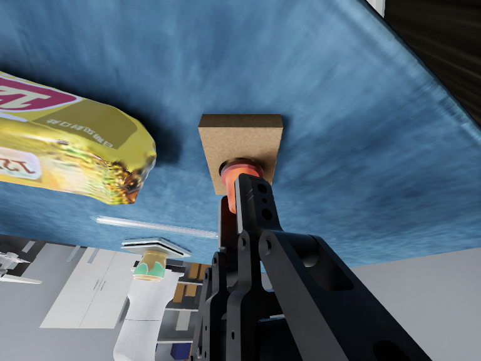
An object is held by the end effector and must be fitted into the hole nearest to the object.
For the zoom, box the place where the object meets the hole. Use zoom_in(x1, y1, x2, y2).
zoom_in(190, 110, 290, 210)
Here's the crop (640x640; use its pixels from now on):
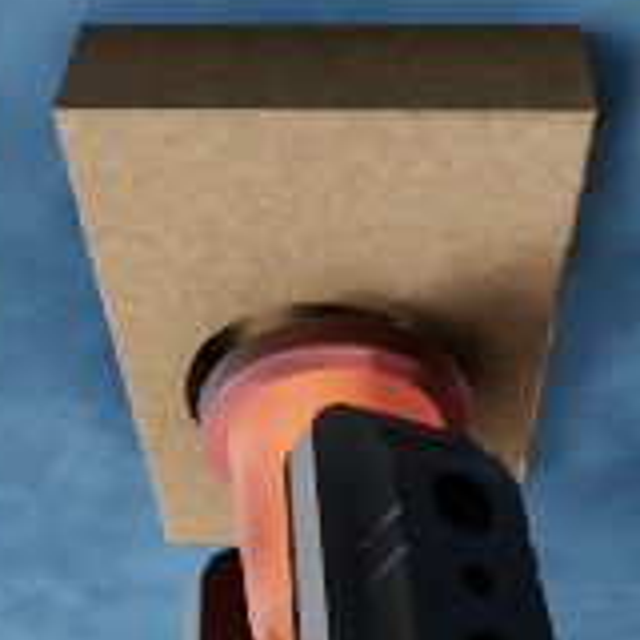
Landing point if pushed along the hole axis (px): (335, 387)
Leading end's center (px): (333, 408)
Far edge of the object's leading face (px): (328, 486)
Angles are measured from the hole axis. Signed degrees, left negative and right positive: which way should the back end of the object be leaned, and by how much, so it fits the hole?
-5.0°
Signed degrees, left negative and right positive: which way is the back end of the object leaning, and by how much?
+5.0°
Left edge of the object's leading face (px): (199, 410)
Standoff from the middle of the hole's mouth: 3.6 mm
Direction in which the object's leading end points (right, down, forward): [-0.04, -0.80, 0.60]
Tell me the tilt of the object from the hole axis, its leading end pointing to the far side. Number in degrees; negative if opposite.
-0.7
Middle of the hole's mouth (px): (323, 403)
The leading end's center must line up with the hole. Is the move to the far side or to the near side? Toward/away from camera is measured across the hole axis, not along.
Far side
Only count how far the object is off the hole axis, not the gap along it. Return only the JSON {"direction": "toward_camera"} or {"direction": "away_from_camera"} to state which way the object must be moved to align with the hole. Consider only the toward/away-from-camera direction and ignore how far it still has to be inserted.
{"direction": "away_from_camera"}
